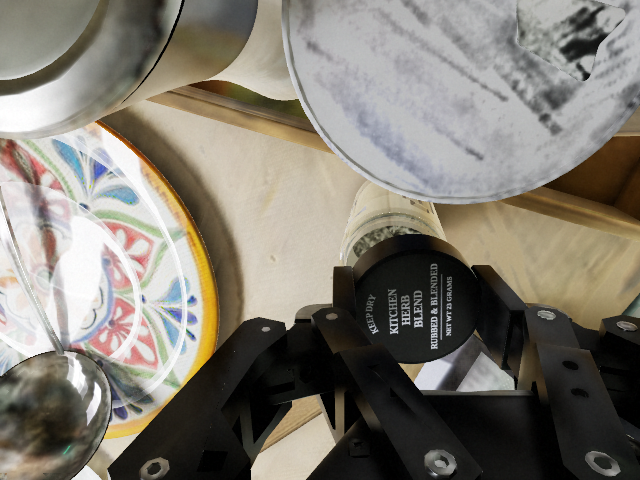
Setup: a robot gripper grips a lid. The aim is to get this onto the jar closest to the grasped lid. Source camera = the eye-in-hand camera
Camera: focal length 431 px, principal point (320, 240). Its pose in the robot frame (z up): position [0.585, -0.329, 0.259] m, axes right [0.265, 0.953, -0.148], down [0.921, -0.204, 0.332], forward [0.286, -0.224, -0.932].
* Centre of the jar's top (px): (394, 273)
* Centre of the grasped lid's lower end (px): (408, 291)
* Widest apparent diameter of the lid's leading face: 127 px
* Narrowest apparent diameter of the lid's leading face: 109 px
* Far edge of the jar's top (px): (397, 321)
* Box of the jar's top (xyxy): [340, 221, 450, 321]
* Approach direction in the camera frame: [0.15, -0.33, 0.93]
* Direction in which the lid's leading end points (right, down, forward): [0.02, -0.39, 0.92]
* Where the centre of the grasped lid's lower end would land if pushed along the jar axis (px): (408, 285)
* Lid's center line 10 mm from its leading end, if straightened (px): (410, 303)

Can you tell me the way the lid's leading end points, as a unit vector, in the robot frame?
[-0.09, -0.11, -0.99]

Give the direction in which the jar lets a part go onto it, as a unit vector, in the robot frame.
[0.00, 0.00, -1.00]

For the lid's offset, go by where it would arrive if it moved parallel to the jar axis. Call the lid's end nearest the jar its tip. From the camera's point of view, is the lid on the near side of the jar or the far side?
The far side.

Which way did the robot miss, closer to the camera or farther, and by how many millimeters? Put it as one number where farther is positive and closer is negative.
+5.6 mm

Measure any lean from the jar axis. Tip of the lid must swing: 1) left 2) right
2

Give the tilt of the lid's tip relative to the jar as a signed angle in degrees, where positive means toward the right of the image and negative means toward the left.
-7°

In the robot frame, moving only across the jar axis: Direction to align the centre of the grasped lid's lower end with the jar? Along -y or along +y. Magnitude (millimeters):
4.4 mm -y

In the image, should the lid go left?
Yes

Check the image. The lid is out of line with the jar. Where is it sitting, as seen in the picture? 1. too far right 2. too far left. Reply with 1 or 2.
1

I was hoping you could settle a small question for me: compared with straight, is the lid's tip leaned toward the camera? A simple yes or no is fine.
Yes

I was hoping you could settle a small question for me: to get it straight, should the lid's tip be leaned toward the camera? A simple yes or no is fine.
No
